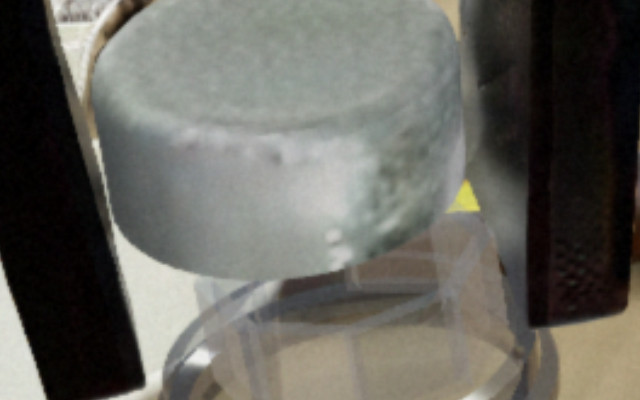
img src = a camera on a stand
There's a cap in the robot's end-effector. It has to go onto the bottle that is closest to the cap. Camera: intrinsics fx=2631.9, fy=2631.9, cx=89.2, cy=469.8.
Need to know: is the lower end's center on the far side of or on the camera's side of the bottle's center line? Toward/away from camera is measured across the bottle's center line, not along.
far side
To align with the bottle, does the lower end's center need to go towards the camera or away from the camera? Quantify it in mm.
towards, 5.9 mm
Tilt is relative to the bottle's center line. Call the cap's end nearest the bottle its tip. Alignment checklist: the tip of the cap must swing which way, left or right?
right
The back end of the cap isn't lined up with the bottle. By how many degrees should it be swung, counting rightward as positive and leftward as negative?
-2°
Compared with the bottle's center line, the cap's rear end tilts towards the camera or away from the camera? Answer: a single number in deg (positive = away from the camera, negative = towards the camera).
-4
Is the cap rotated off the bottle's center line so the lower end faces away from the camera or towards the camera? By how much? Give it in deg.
away, 4°
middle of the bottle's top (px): [341, 258]
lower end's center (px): [286, 178]
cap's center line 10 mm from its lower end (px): [268, 56]
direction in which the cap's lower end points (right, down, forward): [0.17, 0.78, 0.60]
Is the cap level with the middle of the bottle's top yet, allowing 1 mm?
no
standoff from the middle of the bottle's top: 4.0 mm
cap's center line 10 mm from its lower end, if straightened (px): [261, 53]
